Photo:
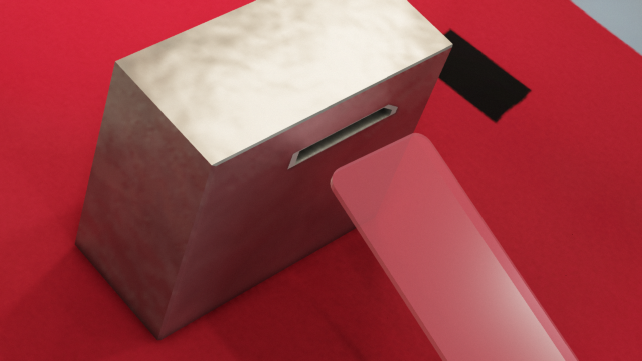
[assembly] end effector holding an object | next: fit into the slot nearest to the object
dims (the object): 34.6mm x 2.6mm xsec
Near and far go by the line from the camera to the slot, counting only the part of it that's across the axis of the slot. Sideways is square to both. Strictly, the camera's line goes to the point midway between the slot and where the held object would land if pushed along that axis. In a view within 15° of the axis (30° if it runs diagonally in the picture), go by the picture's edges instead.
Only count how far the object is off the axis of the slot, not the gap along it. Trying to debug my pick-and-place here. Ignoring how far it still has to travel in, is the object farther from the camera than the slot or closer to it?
Farther
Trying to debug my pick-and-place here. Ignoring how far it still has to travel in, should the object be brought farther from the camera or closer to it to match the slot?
Closer
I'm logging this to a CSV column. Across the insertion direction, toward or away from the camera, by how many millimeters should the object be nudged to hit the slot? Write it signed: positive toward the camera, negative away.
8.7
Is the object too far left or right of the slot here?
right
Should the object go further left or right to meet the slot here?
left
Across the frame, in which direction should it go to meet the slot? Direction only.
left
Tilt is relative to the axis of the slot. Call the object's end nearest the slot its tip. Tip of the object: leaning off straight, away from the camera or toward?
Toward
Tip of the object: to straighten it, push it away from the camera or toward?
Away
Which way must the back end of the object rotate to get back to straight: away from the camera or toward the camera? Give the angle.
Toward the camera, 4.1°
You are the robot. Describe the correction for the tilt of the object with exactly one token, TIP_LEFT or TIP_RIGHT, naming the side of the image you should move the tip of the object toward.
TIP_LEFT
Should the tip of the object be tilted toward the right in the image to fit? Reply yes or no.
no
